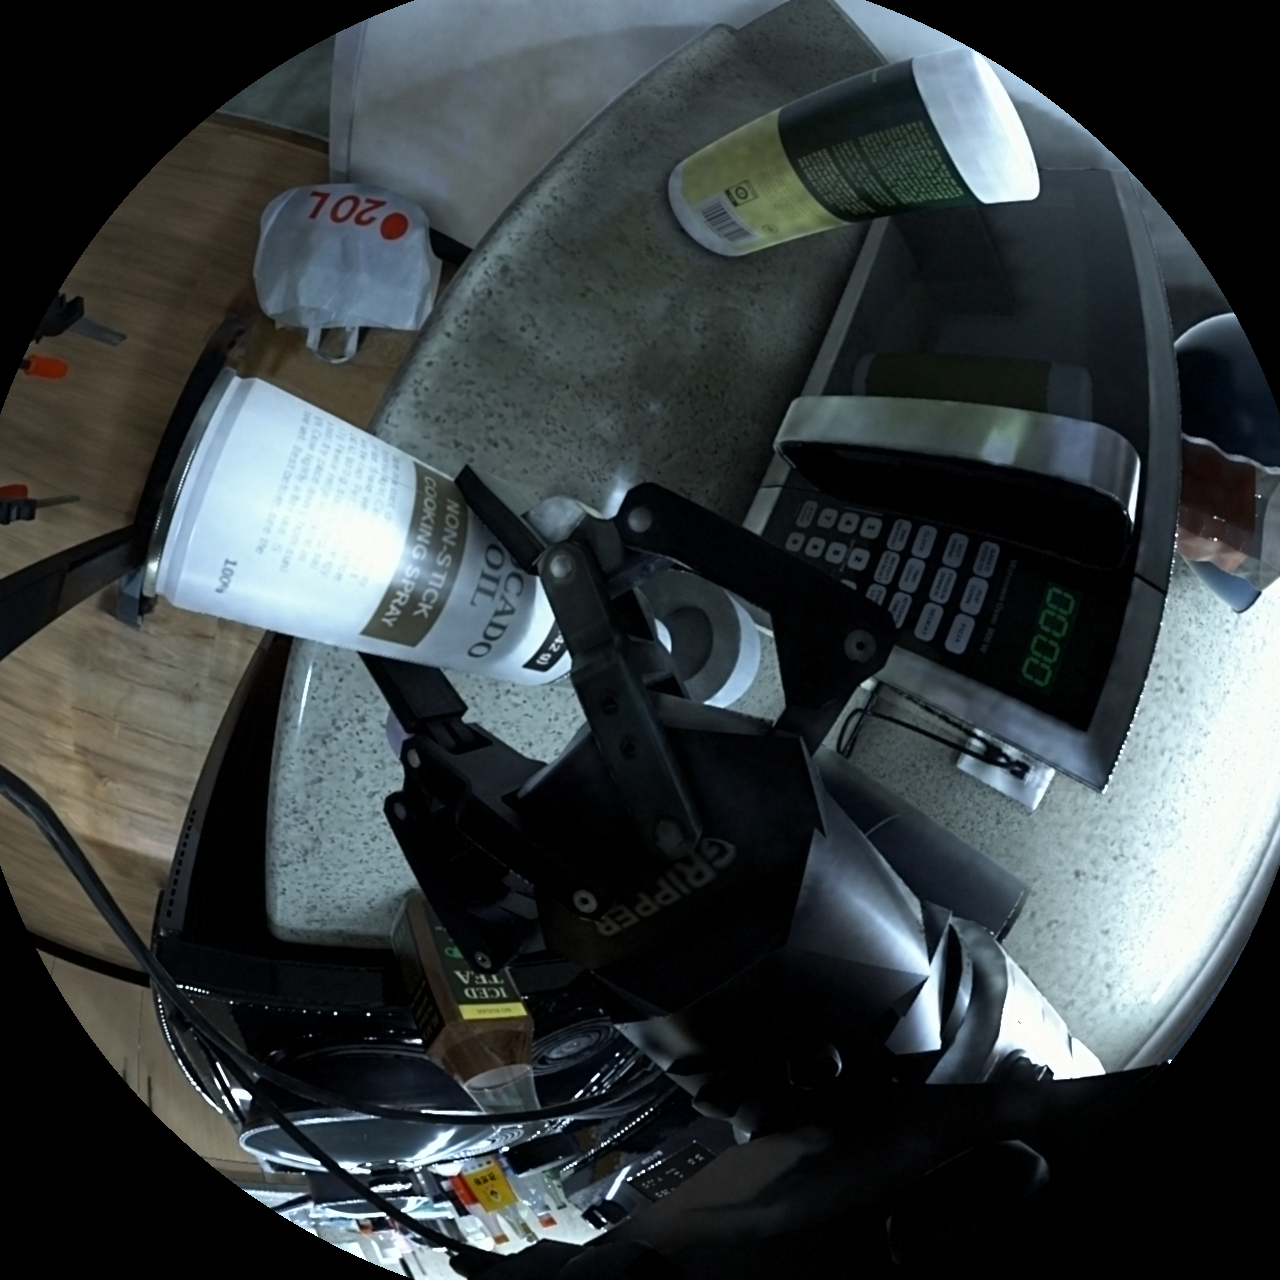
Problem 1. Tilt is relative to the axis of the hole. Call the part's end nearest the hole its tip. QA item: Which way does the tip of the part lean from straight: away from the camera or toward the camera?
The tip leans 6.6° toward the camera.
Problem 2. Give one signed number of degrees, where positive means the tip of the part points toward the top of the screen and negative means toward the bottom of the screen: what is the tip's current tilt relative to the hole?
-1.6
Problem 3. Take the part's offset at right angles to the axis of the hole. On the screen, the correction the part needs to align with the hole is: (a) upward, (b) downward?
(a) upward
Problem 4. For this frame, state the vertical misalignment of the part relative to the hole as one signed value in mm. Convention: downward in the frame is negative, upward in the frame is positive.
-8.3 mm
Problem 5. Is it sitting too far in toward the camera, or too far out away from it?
Too far out away from it
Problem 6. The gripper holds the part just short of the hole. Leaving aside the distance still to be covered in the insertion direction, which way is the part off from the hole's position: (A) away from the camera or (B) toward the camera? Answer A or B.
A
